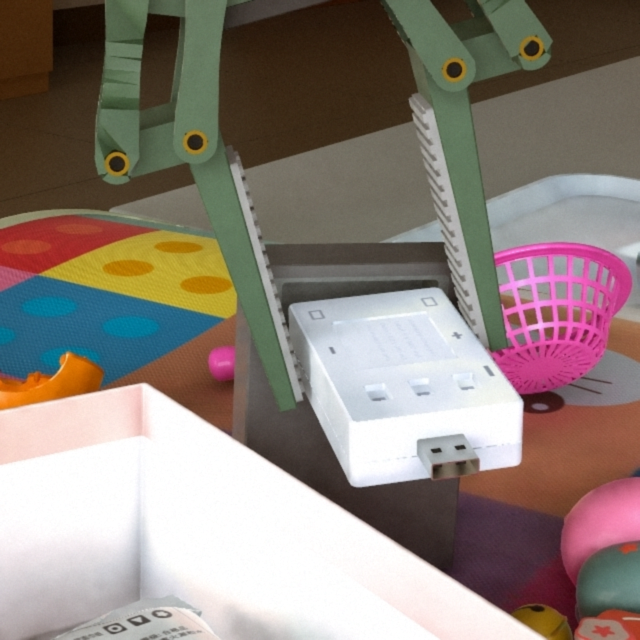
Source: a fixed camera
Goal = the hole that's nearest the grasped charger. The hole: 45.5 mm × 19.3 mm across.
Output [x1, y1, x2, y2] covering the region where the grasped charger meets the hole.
[260, 180, 590, 510]
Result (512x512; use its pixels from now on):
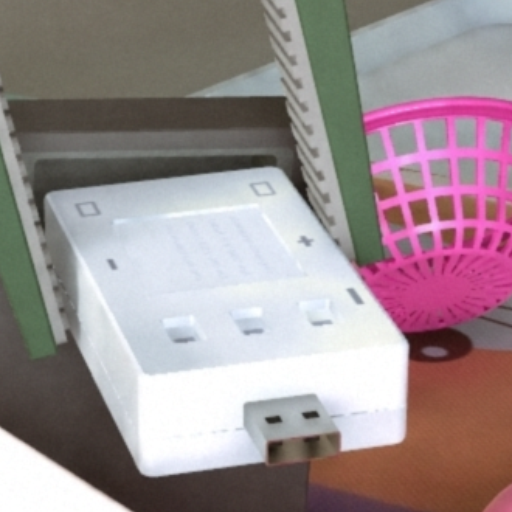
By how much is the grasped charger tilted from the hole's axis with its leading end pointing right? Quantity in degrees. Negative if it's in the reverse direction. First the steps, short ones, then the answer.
Leading end at (162, 222)
50 mm back along its center line: (237, 346)
If it were straight, that would be at (233, 321)
The difference has a component of 4.7 px right
At about 5.88 px/mm, that's 4.7 / 5.88 = 0.8 mm
Its back end leans asin(0.8 / 50) = 1° that way, so its leading end points left
=> -1
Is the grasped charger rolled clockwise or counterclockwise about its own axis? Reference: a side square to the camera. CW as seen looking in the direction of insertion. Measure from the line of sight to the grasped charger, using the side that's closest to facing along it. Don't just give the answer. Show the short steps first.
Across its leading end, its midline runs from (43, 236) to (278, 208)
Square to the camera, that would run from (58, 284) to (265, 159)
So it's rolled about 28° clockwise
=> Clockwise
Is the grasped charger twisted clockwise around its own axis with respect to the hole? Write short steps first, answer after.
Across its leading end, its midline runs from (43, 236) to (278, 208)
Matched to the hole, that would run from (44, 226) to (277, 218)
So it's rolled about 5° counterclockwise
=> No
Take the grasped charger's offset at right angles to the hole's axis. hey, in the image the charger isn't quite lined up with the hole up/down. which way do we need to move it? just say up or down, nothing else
up
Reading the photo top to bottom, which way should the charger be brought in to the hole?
Toward the top
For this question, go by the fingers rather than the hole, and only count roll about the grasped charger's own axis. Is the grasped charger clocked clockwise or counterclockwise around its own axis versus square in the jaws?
Clockwise
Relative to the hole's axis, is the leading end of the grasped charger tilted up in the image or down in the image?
Up
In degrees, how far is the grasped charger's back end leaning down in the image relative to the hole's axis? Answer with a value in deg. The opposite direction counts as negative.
5
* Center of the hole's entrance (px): (154, 207)
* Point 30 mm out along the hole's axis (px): (194, 262)
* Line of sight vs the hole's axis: 23 degrees
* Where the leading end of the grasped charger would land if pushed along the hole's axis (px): (156, 215)
